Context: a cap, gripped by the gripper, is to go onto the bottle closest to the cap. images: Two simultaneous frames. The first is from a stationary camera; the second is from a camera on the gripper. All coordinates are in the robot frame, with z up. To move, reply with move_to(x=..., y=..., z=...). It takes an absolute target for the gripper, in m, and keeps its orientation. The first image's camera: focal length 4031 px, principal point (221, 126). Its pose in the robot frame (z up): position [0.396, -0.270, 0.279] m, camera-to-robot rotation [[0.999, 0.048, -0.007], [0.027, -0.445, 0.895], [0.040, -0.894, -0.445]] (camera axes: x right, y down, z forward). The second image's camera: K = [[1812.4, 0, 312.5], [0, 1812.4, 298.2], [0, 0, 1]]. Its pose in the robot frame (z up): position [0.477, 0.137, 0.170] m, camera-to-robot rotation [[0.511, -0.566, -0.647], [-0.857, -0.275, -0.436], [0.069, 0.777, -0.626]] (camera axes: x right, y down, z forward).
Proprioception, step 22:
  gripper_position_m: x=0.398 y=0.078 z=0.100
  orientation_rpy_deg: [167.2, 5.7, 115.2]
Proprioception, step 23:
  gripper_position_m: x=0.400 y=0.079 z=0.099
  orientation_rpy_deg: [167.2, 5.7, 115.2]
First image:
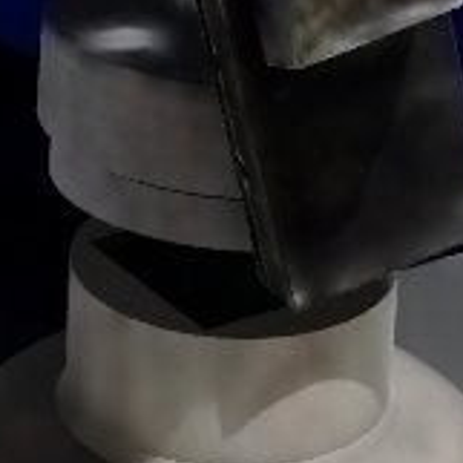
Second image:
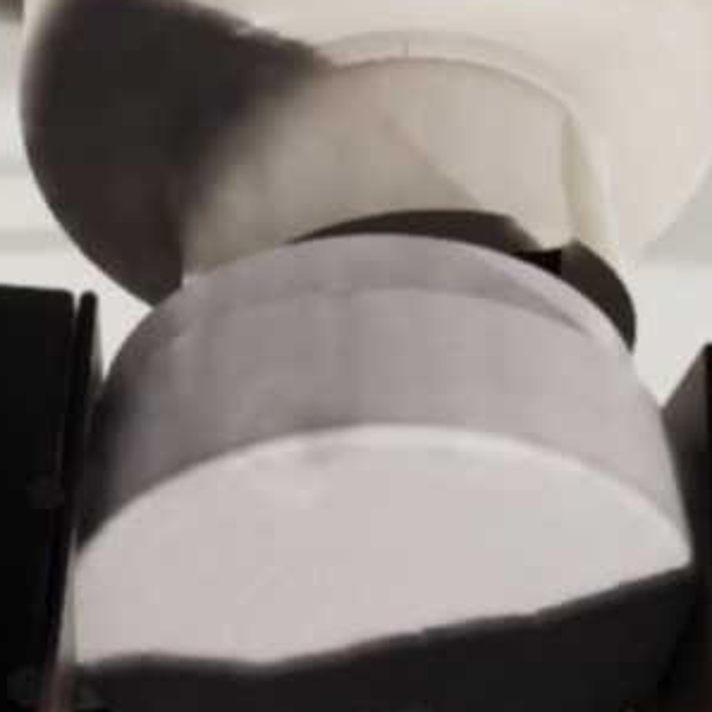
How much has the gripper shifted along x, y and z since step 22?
x=0.002 y=0.001 z=-0.001
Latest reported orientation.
[167.2, 5.7, 115.2]
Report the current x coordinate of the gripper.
0.400
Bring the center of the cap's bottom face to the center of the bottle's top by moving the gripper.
move_to(x=0.400, y=0.075, z=0.092)
